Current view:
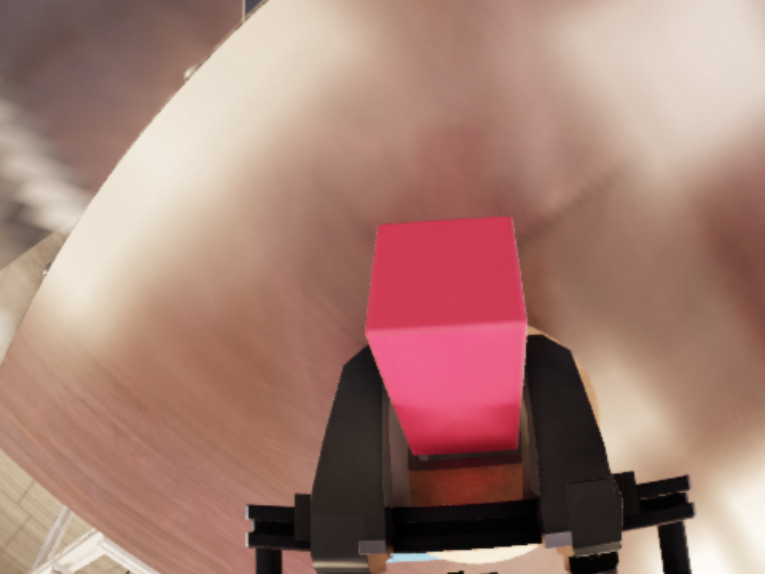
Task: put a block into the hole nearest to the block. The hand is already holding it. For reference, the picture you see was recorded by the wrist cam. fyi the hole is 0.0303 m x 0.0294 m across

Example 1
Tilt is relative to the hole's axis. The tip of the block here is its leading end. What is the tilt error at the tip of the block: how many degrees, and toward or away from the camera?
5° away from the camera
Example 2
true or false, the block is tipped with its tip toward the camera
false
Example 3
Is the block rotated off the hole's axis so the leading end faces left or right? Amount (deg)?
1 deg left
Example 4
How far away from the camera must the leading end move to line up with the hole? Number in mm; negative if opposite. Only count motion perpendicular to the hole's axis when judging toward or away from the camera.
0
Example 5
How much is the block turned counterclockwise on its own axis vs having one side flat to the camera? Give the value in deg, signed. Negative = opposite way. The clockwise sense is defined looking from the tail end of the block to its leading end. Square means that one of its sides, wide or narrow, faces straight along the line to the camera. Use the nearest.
-5
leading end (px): (462, 409)
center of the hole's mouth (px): (470, 412)
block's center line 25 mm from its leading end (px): (456, 365)
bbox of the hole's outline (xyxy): [418, 367, 528, 461]
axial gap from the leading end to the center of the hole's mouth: 3 mm
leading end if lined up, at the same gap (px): (469, 407)
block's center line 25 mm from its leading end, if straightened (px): (454, 357)
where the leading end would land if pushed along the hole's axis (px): (463, 414)
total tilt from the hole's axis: 5 deg
